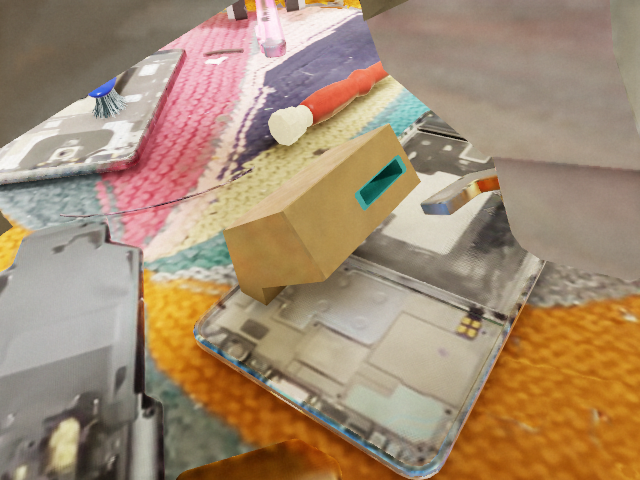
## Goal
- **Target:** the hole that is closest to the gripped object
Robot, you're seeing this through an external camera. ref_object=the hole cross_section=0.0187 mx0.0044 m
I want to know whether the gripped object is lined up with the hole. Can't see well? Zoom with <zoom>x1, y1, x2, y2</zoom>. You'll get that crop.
<zoom>310, 100, 580, 370</zoom>
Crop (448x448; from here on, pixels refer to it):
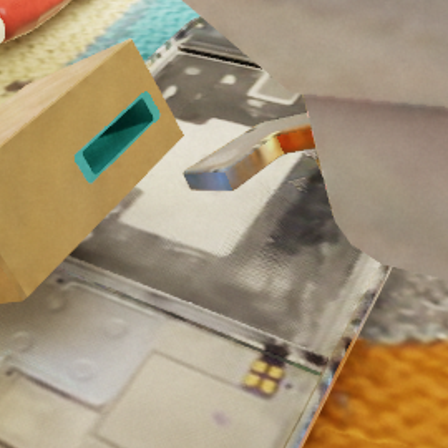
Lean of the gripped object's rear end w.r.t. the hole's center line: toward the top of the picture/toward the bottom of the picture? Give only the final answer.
down
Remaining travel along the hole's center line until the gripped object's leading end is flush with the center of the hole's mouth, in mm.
21.0 mm
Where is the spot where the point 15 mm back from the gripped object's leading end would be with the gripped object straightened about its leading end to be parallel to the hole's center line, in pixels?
[315, 133]
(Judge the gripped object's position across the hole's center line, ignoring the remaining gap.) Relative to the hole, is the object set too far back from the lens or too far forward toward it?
Too far forward toward the lens, 5.1 mm.
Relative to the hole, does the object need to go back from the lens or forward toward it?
Back from the lens, 5.1 mm.
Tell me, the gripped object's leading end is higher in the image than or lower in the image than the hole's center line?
lower
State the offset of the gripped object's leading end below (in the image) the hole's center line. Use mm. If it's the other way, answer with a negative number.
+7.6
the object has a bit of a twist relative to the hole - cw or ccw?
cw
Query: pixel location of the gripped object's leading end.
[218, 158]
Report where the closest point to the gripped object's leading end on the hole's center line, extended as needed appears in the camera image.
[224, 101]
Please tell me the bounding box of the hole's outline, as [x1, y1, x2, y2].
[81, 96, 154, 176]
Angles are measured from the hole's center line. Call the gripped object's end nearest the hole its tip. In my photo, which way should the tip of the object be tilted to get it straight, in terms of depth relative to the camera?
Toward the camera
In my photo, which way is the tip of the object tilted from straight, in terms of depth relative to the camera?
Away from the camera
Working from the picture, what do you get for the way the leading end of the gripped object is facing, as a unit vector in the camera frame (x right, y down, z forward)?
[-0.46, 0.03, 0.89]
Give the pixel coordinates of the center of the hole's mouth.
[119, 135]
